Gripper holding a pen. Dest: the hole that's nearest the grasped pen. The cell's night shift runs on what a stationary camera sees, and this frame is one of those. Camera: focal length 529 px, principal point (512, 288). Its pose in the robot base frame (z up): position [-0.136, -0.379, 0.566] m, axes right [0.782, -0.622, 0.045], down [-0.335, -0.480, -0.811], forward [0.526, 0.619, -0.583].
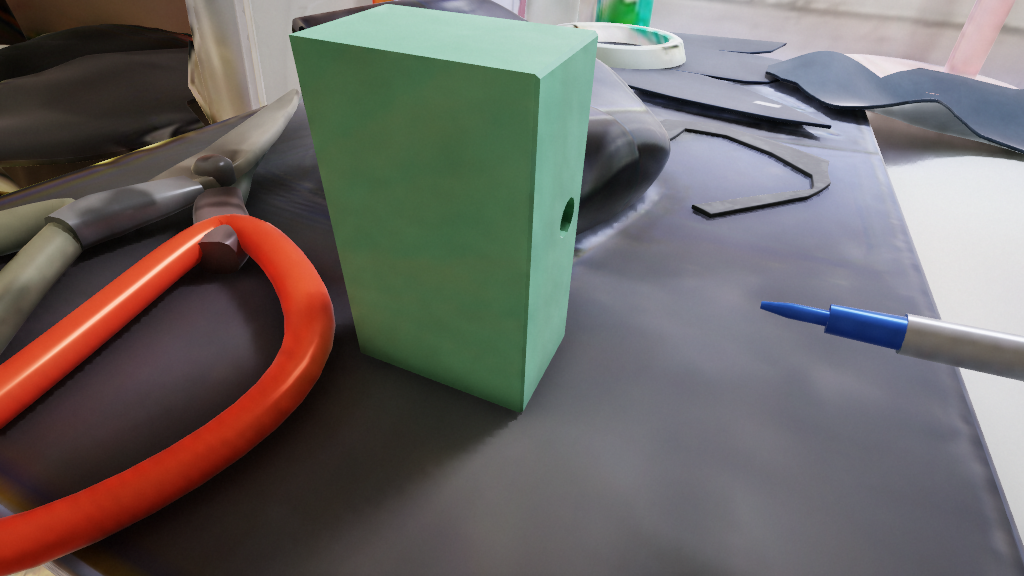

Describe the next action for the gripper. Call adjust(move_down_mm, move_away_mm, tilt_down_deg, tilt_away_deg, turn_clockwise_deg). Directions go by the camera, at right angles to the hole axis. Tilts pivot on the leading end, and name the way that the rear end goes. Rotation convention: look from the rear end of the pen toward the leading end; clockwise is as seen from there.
adjust(-5.9, 2.1, 4, 8, 0)
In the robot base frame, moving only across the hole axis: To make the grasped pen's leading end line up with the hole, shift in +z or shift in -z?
+z
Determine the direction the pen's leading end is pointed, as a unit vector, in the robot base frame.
[-0.37, 0.92, -0.13]
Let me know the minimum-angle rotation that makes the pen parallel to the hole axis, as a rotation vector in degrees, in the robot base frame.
[7, 4, 5]
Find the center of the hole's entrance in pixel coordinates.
(567, 217)
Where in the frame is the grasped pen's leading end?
(760, 304)
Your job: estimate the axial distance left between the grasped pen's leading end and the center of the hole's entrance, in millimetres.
34 mm
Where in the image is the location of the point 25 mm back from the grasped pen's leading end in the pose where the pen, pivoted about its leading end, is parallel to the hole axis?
(951, 356)
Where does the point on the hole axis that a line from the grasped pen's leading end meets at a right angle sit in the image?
(771, 267)
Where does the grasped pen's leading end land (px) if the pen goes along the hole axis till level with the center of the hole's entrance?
(555, 249)
